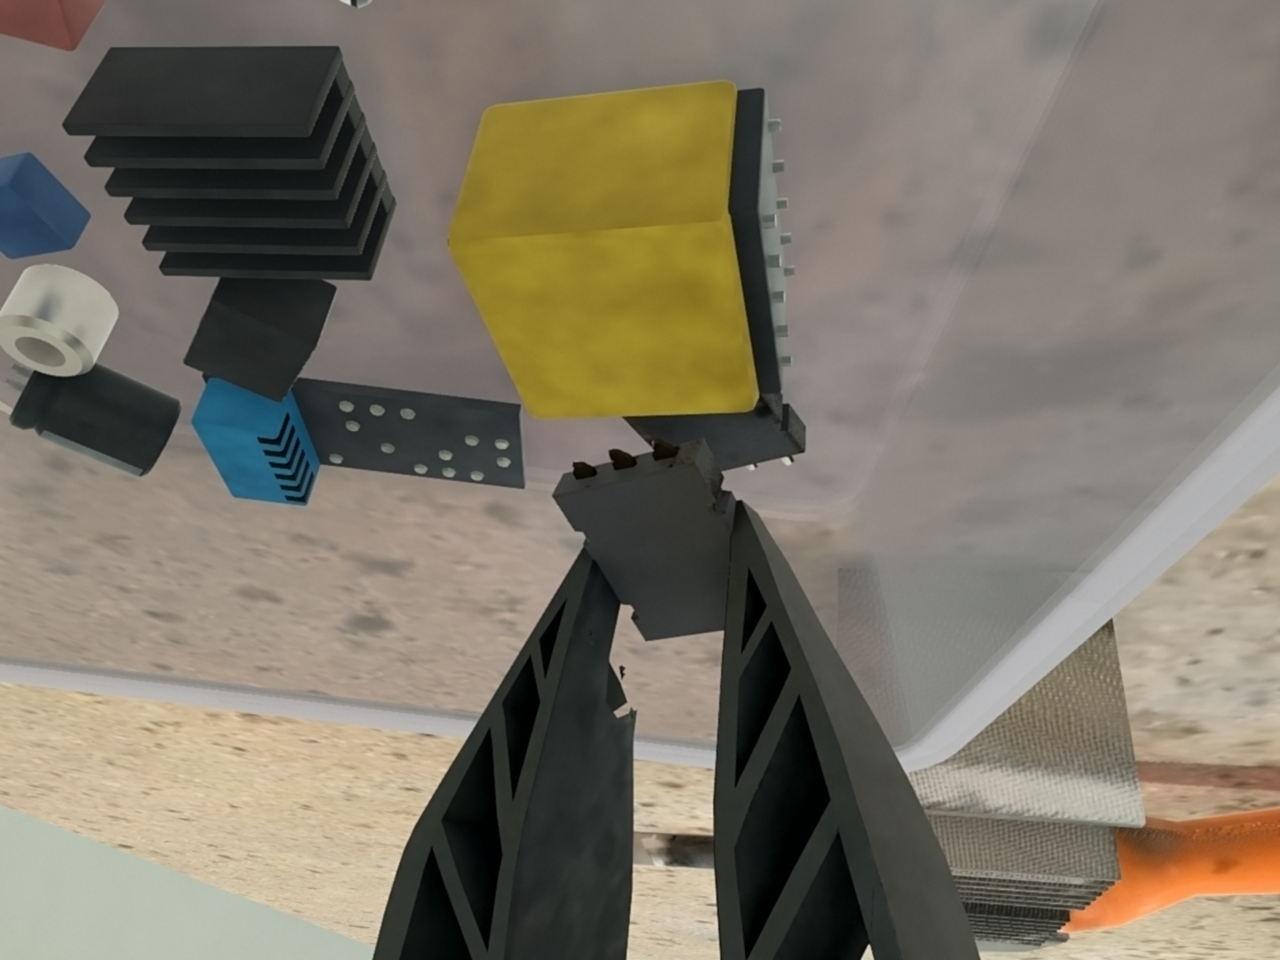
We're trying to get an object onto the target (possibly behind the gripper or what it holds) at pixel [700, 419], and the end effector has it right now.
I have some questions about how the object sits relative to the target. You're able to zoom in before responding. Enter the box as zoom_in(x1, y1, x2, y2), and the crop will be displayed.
zoom_in(400, 230, 910, 740)
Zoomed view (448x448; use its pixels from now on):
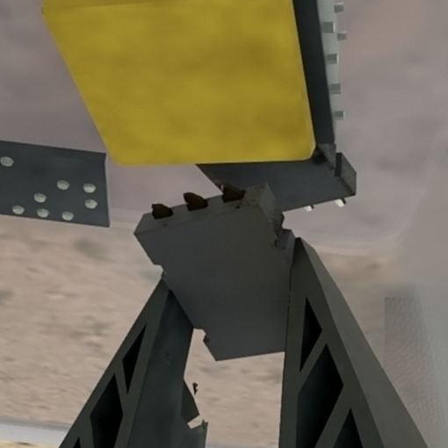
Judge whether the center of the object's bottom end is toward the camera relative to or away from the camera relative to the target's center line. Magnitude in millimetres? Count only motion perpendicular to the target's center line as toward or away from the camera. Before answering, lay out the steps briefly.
Leading end at (243, 267), target at (263, 166)
Gap along the axis ≈ 18.2 mm
Pushed straight on, it lands at (253, 163)
Its miss has a component of 2.3 px toward the camera
Scale that way ≈ 3.83 px/mm
Offset = 2.3 / 3.83 = 0.6 mm
Final answer: toward, 0.6 mm
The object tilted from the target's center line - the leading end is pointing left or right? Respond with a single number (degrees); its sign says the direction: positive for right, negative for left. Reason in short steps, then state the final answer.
Leading end at (243, 267)
10 mm back along its center line: (225, 316)
If it were straight, that would be at (237, 331)
The difference has a component of 13.4 px left
At about 7.46 px/mm, that's 13.4 / 7.46 = 1.8 mm
Its rear end leans asin(1.8 / 10) = 10° that way, so its leading end points right
Final answer: +10
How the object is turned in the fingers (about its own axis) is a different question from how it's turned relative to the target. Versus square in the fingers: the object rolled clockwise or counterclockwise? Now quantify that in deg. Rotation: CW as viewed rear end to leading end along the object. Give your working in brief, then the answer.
Across its leading end, its midline runs from (186, 278) to (306, 255)
Square in the fingers, that would run from (185, 278) to (306, 255)
So it's rolled about 0°
Final answer: 0 degrees
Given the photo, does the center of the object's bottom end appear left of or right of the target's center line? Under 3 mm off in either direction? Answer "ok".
ok
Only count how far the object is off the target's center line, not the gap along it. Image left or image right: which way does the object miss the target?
Image left
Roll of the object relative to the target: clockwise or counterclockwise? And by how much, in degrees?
0 degrees
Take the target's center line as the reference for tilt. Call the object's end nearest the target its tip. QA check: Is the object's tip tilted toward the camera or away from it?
The tip is tilted 18° away from the camera.
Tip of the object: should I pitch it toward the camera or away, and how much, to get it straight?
Toward, 18°
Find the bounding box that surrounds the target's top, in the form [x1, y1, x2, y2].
[163, 99, 357, 221]
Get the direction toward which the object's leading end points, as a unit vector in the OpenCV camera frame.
[0.27, -0.62, 0.74]
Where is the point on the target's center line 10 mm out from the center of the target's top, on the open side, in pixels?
(258, 221)
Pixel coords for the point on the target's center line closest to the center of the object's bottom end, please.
(254, 270)
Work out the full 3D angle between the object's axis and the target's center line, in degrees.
20 degrees
